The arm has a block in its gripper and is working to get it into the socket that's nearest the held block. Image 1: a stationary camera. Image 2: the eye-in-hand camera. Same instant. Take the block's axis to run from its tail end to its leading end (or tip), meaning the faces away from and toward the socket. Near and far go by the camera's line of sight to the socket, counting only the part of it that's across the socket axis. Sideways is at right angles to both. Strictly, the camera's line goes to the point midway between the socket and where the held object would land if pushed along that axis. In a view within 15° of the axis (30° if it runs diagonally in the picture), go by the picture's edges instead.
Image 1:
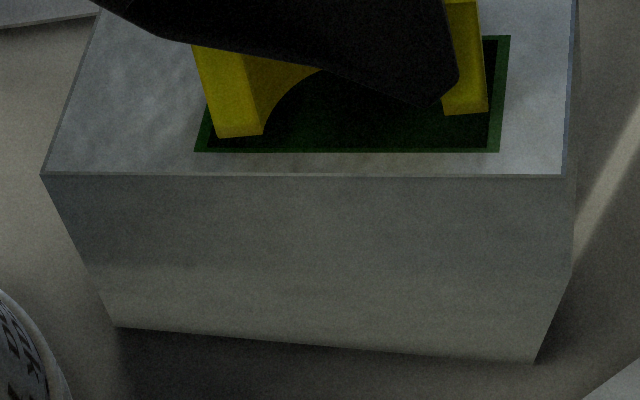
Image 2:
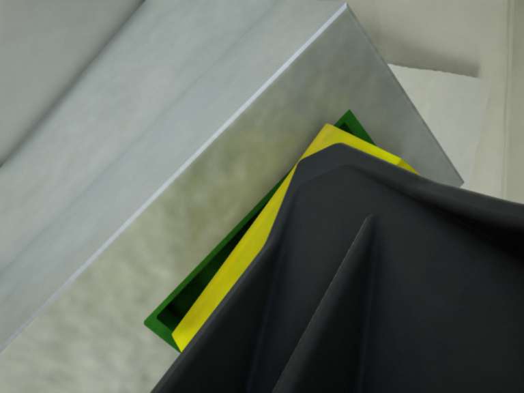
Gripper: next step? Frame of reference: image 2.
Roll the block 9 degrees clockwise, as seen from its tail end. Shift the block 2.0 mm away from the camera. Then slide it straight in.
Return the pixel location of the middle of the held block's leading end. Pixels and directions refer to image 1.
[351, 79]
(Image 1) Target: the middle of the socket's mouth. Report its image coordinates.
[353, 93]
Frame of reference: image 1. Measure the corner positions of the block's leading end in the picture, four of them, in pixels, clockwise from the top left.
[226, 48], [480, 20], [489, 113], [218, 140]
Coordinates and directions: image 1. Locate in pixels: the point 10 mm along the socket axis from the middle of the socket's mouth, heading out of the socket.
[346, 62]
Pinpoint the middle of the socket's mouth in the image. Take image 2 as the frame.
[291, 259]
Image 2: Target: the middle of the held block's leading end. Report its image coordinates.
[290, 259]
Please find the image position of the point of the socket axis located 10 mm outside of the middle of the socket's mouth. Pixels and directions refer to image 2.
[310, 275]
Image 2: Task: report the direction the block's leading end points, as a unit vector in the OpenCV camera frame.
[-0.41, -0.27, 0.87]
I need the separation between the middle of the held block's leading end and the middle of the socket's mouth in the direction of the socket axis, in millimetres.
2.6 mm
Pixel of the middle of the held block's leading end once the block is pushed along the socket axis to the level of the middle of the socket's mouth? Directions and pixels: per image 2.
[286, 255]
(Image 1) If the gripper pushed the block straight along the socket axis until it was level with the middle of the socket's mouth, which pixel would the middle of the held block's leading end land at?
[353, 87]
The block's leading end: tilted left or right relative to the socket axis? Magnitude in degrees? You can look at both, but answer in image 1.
Left, 1 degree
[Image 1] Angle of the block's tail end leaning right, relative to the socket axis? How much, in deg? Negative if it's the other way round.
1
